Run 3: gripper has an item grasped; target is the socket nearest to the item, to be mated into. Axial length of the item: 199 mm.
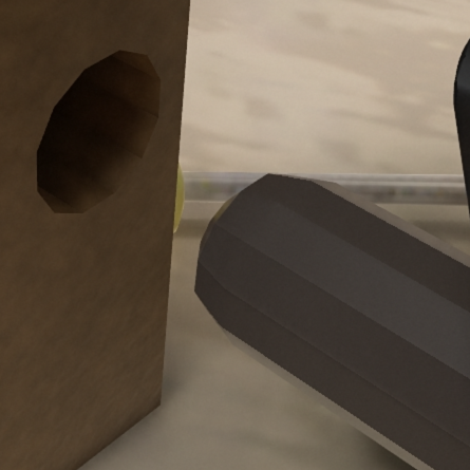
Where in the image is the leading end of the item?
[226, 231]

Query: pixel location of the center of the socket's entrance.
[100, 134]

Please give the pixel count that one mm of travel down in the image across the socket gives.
7.2

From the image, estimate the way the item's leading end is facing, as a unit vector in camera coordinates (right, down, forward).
[-0.67, -0.45, 0.59]

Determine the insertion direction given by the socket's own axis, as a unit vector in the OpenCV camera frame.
[-0.67, -0.44, 0.60]

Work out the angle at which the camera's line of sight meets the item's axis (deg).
64°

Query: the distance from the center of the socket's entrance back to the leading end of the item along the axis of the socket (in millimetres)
23.6 mm

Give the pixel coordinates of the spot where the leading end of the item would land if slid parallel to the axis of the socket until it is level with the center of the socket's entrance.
[95, 155]

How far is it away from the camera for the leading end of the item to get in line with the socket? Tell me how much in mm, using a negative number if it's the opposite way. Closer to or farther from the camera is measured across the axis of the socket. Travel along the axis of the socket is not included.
-1.5

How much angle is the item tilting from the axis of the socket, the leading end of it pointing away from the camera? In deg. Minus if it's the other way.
-1

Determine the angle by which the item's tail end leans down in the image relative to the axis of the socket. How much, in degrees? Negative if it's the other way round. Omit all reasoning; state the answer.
0

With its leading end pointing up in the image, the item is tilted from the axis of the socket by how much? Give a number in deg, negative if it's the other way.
0
